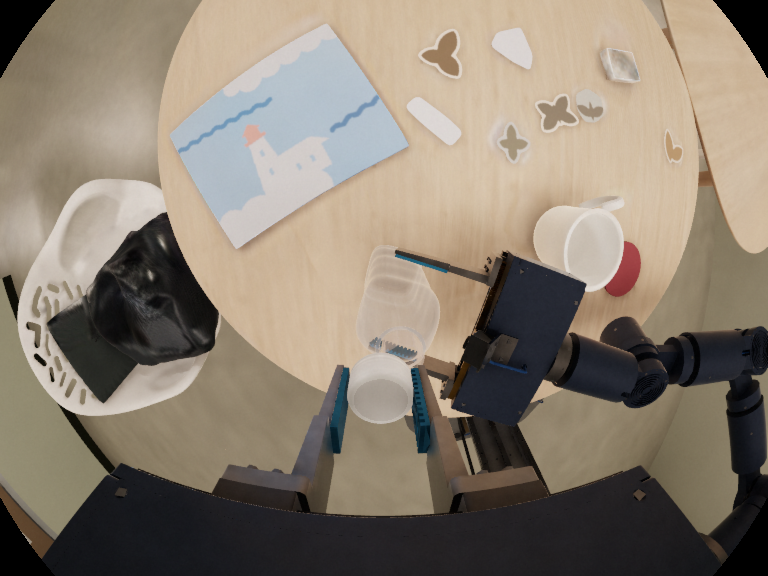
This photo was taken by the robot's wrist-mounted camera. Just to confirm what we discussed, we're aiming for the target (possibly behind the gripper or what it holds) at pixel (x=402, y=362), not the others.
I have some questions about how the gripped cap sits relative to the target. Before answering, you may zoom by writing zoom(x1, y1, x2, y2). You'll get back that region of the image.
zoom(300, 270, 450, 420)
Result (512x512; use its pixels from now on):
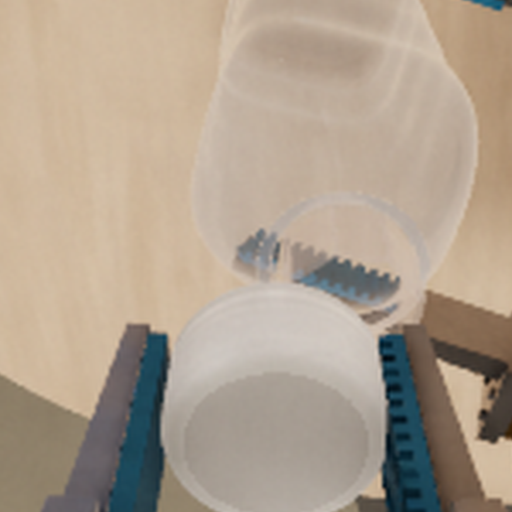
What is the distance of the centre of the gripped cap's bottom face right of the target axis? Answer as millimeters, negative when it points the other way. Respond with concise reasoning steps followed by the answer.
Leading end at (275, 364), target at (349, 315)
Gap along the axis ≈ 21.3 mm
Pushed straight on, it lands at (276, 294)
Its miss has a component of 71.8 px left
Scale that way ≈ 5.66 px/mm
Offset = 71.8 / 5.66 = 12.7 mm
=> -12.7
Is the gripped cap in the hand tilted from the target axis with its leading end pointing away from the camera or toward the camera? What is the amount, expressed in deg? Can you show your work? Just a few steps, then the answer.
Leading end at (275, 364)
20 mm back along its center line: (276, 440)
If it were straight, that would be at (275, 444)
The difference has a component of 4.0 px toward the camera
At about 5.31 px/mm, that's 4.0 / 5.31 = 0.8 mm
Its rear end leans asin(0.8 / 20) = 2° that way, so its leading end points away from the camera
=> Away, 2°
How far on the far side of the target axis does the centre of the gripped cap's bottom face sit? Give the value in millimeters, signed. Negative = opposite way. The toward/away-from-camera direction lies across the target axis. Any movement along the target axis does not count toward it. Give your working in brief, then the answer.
Leading end at (275, 364), target at (349, 315)
Gap along the axis ≈ 21.3 mm
Pushed straight on, it lands at (276, 294)
Its miss has a component of 25.0 px toward the camera
Scale that way ≈ 4.73 px/mm
Offset = 25.0 / 4.73 = 5.3 mm
=> -5.3
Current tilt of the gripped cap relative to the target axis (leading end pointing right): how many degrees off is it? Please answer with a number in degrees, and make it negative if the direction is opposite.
-1
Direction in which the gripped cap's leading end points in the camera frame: [-0.01, -0.29, 0.96]
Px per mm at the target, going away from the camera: 4.7
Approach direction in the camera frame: [0.00, -0.32, 0.95]
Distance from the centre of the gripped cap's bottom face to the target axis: 13.7 mm
